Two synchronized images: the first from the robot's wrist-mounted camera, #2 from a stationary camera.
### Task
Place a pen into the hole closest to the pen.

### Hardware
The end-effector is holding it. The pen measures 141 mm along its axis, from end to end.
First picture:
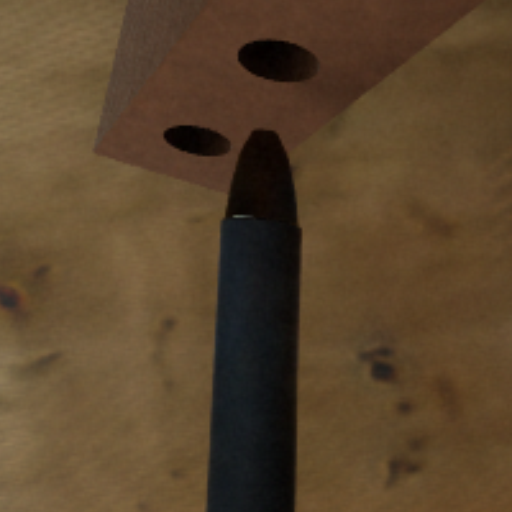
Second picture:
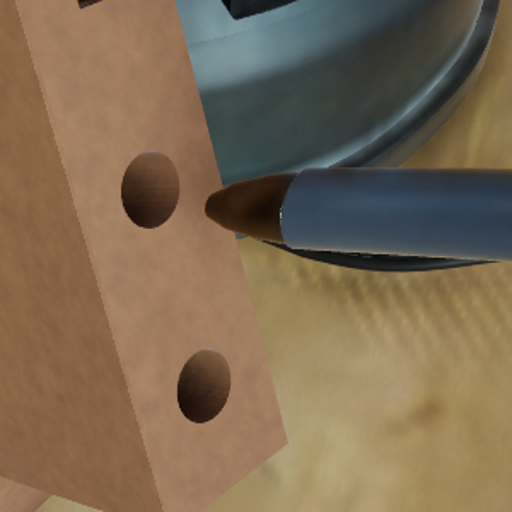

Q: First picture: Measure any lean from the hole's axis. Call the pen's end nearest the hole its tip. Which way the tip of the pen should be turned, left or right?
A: It should be turned to the right.

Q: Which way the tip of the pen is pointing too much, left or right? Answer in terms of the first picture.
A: It points too much to the left.

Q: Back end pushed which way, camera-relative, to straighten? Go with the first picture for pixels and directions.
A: Toward the camera.

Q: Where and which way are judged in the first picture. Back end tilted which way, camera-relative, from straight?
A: Away from the camera.

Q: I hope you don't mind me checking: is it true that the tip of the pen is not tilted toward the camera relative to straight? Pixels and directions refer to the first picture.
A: No

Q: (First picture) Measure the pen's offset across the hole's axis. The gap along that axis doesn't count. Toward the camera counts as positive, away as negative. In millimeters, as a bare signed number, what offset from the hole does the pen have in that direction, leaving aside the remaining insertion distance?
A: -2.5

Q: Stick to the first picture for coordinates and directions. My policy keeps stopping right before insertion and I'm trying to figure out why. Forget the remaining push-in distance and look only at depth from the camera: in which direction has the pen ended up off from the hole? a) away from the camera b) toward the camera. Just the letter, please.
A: a

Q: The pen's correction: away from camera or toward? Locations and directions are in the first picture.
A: Toward the camera.
